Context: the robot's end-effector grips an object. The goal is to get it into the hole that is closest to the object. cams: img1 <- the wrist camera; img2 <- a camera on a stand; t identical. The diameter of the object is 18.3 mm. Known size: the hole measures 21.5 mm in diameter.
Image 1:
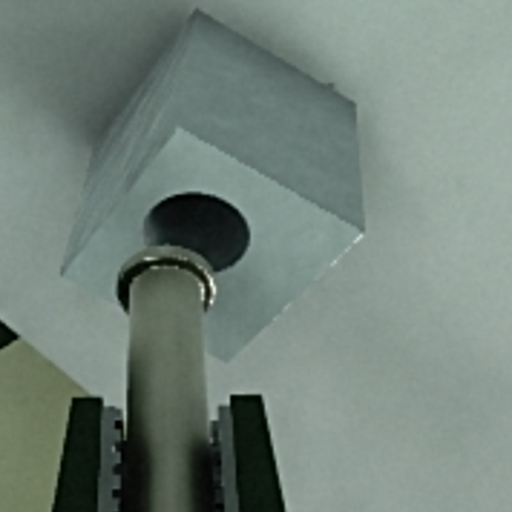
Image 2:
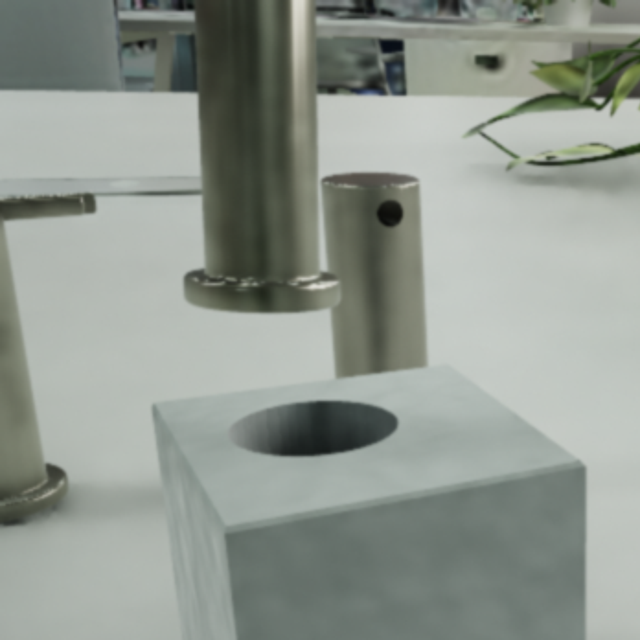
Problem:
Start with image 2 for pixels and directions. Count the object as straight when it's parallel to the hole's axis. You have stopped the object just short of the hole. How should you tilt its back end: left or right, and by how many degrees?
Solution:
Left, 3.5°
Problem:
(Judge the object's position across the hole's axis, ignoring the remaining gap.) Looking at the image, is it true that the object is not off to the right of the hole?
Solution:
Yes
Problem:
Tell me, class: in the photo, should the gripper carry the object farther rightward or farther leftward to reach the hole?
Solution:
It should carry it farther rightward.
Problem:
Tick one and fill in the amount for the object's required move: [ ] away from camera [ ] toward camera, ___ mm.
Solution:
Away from camera, 1.4 mm
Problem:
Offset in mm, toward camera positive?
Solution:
1.4 mm
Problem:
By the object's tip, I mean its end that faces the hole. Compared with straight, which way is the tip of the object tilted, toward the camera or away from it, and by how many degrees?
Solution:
Toward the camera, 5.0°
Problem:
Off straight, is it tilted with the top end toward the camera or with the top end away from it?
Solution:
Top away
